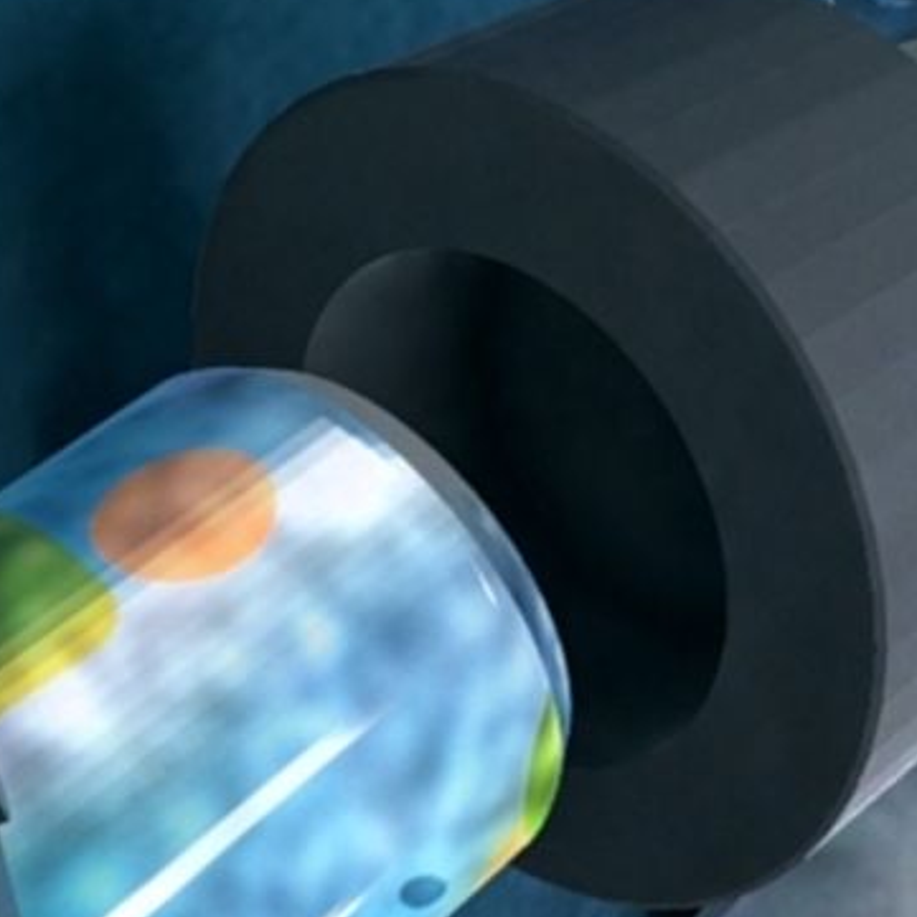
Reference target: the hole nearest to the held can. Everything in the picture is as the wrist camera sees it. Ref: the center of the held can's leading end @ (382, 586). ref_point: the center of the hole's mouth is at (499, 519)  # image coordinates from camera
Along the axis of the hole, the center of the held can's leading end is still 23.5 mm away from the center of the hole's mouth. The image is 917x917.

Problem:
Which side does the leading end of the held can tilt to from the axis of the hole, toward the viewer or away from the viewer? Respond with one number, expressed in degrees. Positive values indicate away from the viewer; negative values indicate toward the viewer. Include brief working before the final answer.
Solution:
Leading end at (382, 586)
30 mm back along its center line: (149, 770)
If it were straight, that would be at (145, 730)
The difference has a component of 21.9 px away from the viewer
At about 5.69 px/mm, that's 21.9 / 5.69 = 3.8 mm
Its tail end leans asin(3.8 / 30) = 7° that way, so its leading end points toward the viewer
Final answer: -7
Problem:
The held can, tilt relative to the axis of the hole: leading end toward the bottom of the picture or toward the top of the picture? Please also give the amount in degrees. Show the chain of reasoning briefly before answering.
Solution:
Leading end at (382, 586)
30 mm back along its center line: (149, 770)
If it were straight, that would be at (145, 730)
The difference has a component of 36.7 px toward the bottom of the picture
At about 11.41 px/mm, that's 36.7 / 11.41 = 3.2 mm
Its tail end leans asin(3.2 / 30) = 6° that way, so its leading end points toward the top of the picture
Final answer: up, 6°
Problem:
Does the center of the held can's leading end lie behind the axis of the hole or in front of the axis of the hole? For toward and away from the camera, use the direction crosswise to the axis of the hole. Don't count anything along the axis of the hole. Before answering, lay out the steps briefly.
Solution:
Leading end at (382, 586), hole at (499, 519)
Gap along the axis ≈ 23.5 mm
Pushed straight in, it lands at (540, 491)
Its miss has a component of 50.0 px toward the viewer
Scale that way ≈ 6.3 px/mm
Offset = 50.0 / 6.3 = 7.9 mm
Final answer: in front
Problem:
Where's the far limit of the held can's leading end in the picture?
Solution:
(283, 643)
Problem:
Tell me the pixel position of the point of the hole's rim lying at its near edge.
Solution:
(670, 415)
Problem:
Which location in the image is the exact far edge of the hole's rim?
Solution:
(357, 604)
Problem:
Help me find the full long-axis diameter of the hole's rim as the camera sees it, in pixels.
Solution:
565 px
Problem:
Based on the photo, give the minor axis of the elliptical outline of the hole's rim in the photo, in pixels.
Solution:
364 px
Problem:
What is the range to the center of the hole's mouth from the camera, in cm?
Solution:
23.5 cm
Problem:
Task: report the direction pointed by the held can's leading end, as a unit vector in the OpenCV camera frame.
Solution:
[0.65, -0.56, 0.52]
